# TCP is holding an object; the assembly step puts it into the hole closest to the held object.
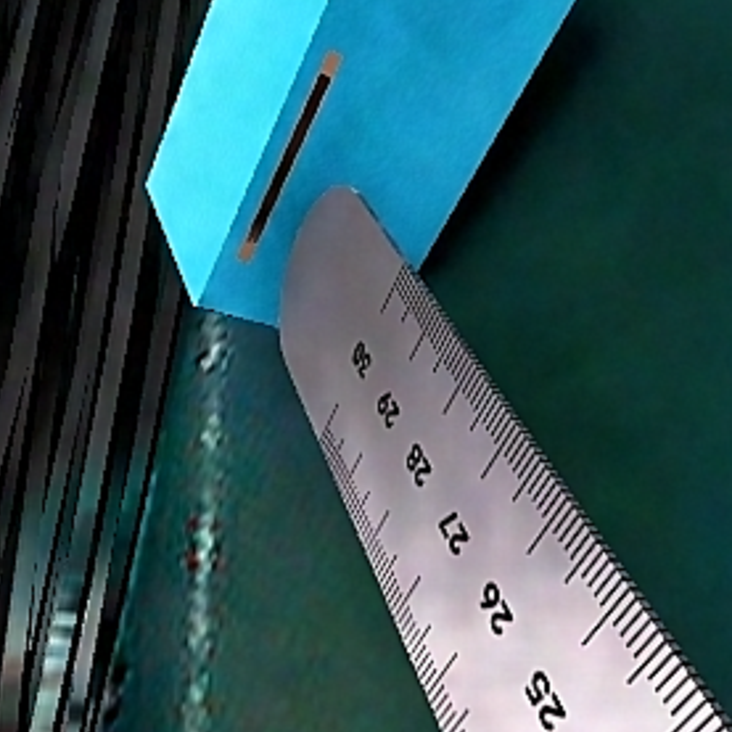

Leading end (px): x=297, y=239
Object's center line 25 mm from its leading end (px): x=346, y=330
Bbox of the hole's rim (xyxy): [245, 72, 331, 245]
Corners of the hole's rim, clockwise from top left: x=320, y=72, x=331, y=78, x=255, y=245, x=245, y=241
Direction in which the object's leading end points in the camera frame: [-0.40, -0.67, 0.62]
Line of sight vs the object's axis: 29 degrees
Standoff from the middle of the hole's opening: 8.1 mm
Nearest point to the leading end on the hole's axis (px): x=302, y=191
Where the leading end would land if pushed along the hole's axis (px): x=282, y=211
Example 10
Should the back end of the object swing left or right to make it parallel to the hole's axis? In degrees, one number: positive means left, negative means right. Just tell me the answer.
-1
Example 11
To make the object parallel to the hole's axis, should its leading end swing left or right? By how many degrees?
1 degree left
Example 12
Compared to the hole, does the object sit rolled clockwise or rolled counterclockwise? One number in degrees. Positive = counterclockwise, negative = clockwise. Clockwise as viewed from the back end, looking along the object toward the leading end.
3
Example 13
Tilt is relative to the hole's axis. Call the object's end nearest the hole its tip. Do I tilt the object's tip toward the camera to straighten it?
Yes.
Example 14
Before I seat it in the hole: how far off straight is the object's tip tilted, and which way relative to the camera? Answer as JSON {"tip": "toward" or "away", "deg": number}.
{"tip": "away", "deg": 5}
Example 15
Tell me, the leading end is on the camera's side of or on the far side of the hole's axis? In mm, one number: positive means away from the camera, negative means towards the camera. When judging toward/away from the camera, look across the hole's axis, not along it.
6.1
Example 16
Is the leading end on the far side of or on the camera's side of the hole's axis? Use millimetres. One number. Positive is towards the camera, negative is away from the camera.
-6.1
